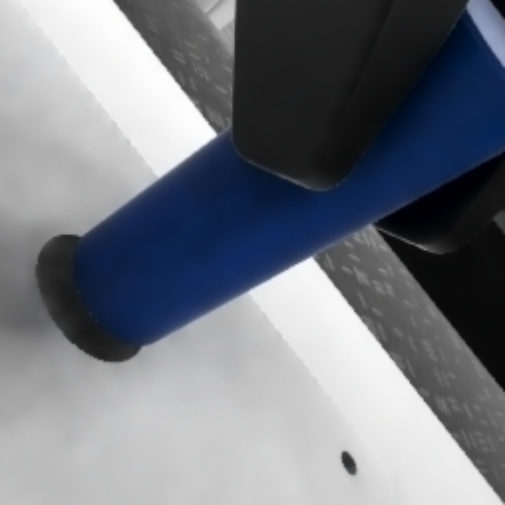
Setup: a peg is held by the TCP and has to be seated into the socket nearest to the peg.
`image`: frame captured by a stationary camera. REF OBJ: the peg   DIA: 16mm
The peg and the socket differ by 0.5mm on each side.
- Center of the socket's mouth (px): (94, 295)
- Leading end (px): (121, 286)
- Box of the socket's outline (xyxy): [38, 234, 146, 361]
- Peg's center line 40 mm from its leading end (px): (406, 103)
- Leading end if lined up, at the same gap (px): (103, 289)
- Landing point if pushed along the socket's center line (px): (112, 293)

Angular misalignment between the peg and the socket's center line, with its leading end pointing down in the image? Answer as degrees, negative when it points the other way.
-2

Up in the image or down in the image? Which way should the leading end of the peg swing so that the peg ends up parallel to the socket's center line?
Down

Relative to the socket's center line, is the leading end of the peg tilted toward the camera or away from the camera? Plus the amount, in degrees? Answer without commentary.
Away, 5 degrees

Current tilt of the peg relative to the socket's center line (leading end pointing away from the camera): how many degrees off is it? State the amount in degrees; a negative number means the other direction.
5

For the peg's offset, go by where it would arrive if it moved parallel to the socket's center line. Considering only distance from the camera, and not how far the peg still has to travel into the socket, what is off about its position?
It is too far from the camera
